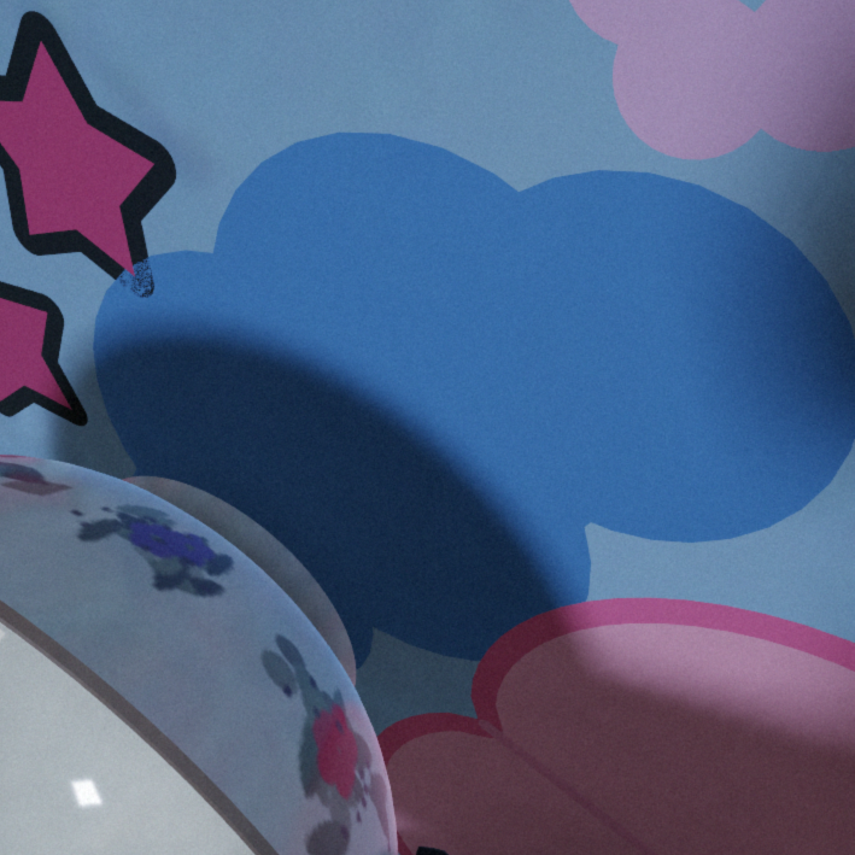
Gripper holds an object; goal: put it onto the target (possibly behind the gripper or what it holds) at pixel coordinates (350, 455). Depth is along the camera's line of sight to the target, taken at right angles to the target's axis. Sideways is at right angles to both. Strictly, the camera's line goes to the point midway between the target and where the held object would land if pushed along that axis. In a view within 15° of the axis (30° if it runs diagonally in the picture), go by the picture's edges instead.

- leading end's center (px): (218, 605)
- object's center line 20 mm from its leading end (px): (117, 719)
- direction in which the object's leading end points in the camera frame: [0.57, -0.65, 0.49]
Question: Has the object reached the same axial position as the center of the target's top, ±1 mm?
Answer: no
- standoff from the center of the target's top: 24.6 mm
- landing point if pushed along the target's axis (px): (325, 485)
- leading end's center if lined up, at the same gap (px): (239, 580)
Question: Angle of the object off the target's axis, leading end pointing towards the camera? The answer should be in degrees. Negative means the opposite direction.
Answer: -0.7
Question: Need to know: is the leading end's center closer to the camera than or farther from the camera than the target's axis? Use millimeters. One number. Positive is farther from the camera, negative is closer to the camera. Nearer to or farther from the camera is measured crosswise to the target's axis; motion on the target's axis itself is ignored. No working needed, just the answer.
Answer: +8.2
